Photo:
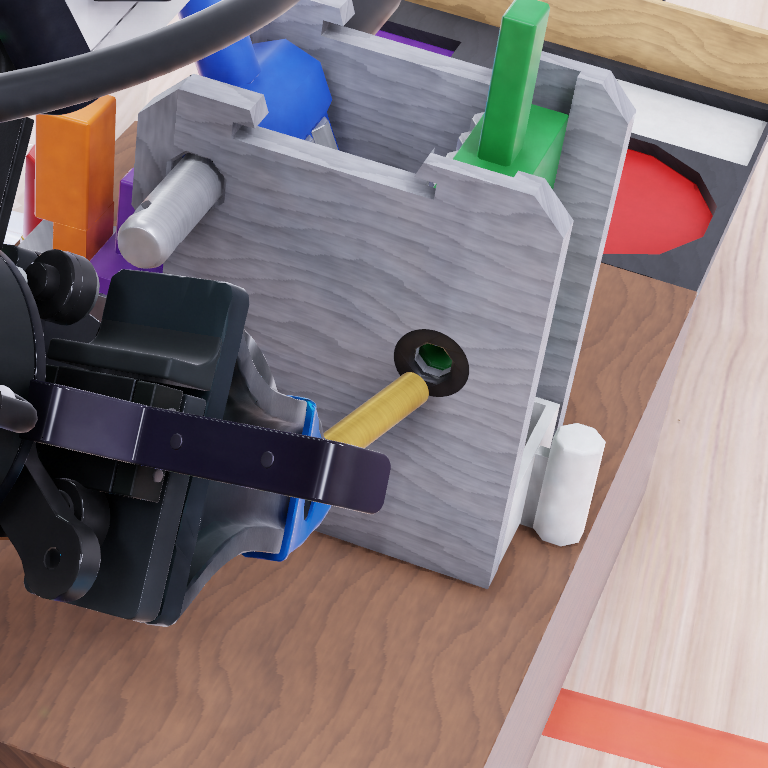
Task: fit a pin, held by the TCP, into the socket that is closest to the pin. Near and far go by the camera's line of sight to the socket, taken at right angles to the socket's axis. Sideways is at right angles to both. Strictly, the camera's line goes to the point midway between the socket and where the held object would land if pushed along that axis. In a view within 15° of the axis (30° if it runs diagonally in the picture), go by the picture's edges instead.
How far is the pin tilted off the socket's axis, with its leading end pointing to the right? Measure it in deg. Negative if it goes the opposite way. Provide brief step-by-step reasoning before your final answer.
Leading end at [415, 387]
20 mm back along its center line: [362, 426]
If it were straight, that would be at [384, 435]
The difference has a component of 22.8 px to the left
At about 4.58 px/mm, that's 22.8 / 4.58 = 5.0 mm
Its back end leans asin(5.0 / 20) = 14° that way, so its leading end points to the right
Final answer: 14
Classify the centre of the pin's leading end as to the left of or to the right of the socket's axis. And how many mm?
left, 0.1 mm
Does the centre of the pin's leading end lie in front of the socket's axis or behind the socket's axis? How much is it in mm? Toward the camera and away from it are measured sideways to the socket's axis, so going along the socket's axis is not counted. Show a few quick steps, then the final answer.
Leading end at [415, 387], socket at [431, 363]
Gap along the axis ≈ 5.6 mm
Pushed straight in, it lands at [424, 373]
Its miss has a component of 13.3 px away from the viewer
Scale that way ≈ 3.45 px/mm
Offset = 13.3 / 3.45 = 3.9 mm
Final answer: behind, 3.9 mm
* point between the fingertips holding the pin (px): [318, 483]
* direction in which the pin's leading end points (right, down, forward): [0.59, -0.43, 0.68]
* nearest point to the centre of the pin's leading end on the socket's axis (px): [423, 376]
